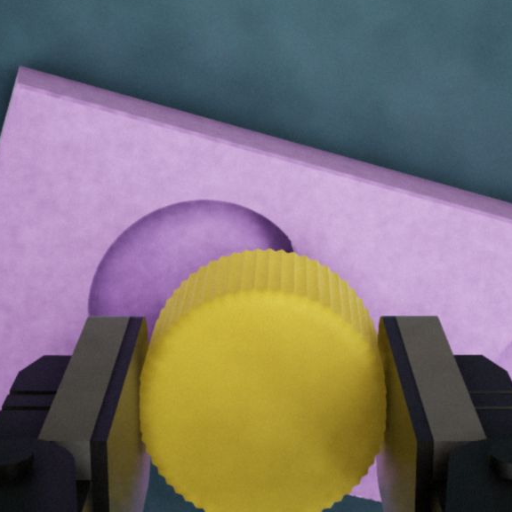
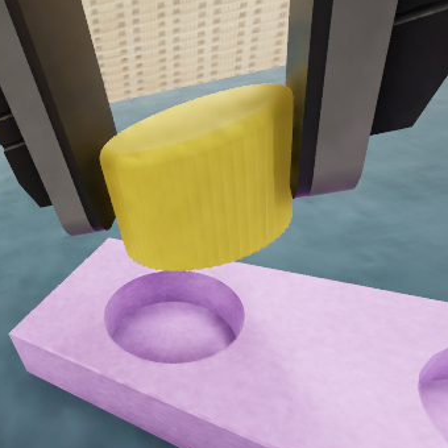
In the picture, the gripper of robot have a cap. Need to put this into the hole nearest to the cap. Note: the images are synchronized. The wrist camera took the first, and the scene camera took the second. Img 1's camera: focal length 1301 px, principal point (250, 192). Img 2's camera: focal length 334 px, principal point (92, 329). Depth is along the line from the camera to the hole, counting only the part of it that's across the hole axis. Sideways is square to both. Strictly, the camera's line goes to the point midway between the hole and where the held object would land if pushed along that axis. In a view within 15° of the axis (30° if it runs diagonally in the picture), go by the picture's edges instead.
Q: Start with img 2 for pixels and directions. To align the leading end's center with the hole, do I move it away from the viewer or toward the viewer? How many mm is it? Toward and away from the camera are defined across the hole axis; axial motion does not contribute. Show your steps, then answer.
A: Img 2: leading end at (201, 227), hole at (170, 310)
Img 1: leading end at (264, 358), hole at (201, 308)
Let g be the gap along the axis, d the offset away from img 2's camera, and s the offset to the right in img 2
s ≈ 5.8 mm
In img 2 it looks 15.5 mm out along the axis: 0.74 g + 0.67 d - 0.03 s = 15.5
In img 1 it looks 8.8 mm out along the axis: 0.35 g - 0.92 d + 0.2 s = 8.8
Solving: g = 21.3 mm, d = -0.2 mm
So: 0.2 mm away

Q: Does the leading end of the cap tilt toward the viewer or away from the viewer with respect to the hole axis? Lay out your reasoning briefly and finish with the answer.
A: If it were straight, the cap would be seen about 61° from end-on
It's seen about 64° from end-on
Its tail end leans 64 - 61 = 3° away from the viewer, so its leading end points toward the viewer
So: toward
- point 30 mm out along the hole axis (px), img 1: (229, 389)
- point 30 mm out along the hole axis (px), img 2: (169, 184)
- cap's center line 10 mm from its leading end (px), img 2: (193, 174)
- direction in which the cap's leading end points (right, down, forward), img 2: [0.33, 0.73, 0.60]
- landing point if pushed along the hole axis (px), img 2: (196, 311)
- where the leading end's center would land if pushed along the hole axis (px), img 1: (241, 304)

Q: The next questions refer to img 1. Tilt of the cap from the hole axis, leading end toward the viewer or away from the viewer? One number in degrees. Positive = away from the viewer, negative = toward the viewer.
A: +5

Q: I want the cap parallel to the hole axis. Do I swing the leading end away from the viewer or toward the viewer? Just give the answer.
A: toward
